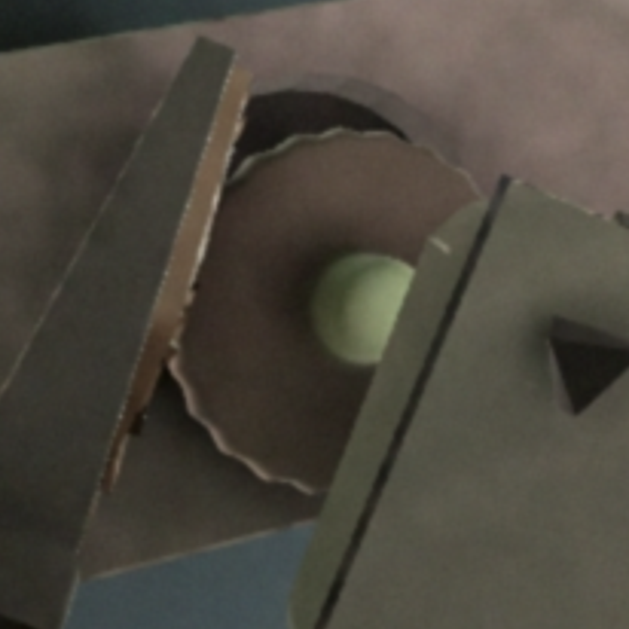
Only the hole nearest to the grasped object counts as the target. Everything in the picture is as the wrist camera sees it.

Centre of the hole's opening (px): [315, 245]
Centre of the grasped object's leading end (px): [338, 306]
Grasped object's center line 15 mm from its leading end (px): [366, 307]
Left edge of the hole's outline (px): [138, 243]
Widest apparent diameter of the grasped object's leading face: 361 px
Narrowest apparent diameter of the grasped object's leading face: 342 px
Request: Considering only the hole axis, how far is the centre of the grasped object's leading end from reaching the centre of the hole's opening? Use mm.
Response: Can't tell exactly from nearly end-on: roughly 0 to 10 mm. A look from the side would help.
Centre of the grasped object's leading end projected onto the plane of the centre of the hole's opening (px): [331, 306]
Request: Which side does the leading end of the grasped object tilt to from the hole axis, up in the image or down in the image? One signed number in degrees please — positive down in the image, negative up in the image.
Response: -1
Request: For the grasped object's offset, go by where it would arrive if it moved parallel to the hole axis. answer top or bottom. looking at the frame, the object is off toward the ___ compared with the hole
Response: bottom
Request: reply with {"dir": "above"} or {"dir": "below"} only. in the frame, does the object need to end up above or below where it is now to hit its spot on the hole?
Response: {"dir": "above"}
